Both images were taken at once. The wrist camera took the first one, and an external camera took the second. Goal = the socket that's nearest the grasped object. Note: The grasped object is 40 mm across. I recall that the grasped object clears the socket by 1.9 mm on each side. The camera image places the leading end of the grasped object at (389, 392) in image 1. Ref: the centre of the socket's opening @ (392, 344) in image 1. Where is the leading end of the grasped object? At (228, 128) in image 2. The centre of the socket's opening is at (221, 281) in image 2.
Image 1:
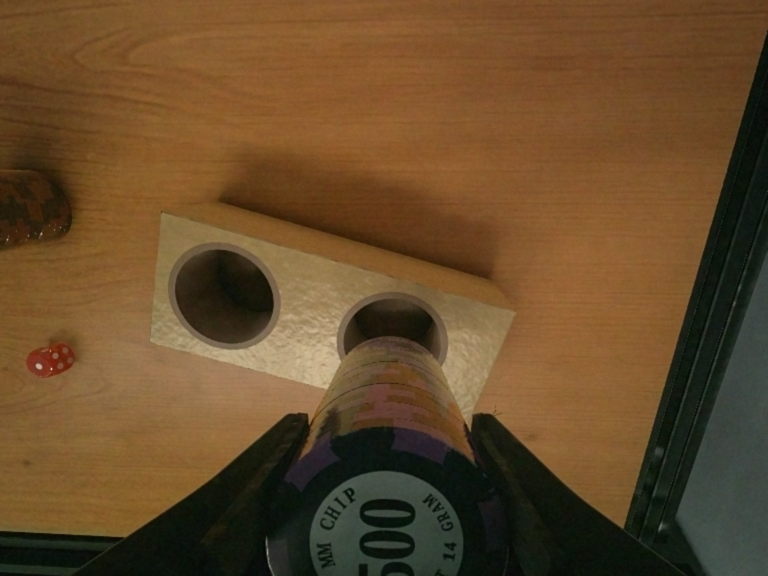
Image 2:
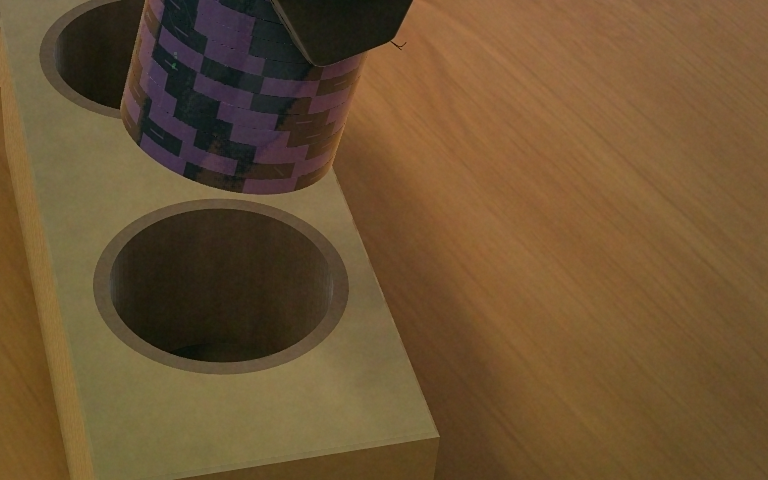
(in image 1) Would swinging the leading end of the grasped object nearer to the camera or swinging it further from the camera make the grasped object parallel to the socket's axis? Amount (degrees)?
Nearer, 13 degrees
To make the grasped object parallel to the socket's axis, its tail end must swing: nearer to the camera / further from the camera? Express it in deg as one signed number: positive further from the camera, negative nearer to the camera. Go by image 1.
13
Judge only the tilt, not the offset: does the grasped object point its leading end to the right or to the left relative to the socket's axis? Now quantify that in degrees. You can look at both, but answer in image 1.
Left, 1 degree
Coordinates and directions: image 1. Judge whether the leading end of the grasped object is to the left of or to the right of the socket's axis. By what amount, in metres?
0.0000 m
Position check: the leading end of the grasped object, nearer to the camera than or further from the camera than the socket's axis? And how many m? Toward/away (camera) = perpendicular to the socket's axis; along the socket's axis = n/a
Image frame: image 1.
Nearer, 0.0006 m
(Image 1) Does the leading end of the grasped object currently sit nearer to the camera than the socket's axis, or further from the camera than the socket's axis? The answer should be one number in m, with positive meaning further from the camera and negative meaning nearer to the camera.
-0.0006
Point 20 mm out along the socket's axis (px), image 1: (390, 367)
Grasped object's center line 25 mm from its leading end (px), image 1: (388, 424)
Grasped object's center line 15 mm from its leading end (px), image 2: (248, 59)
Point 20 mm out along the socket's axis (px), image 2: (223, 205)
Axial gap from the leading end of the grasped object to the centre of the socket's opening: 0.0382 m
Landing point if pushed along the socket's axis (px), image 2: (224, 280)
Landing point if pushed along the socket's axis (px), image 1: (392, 343)
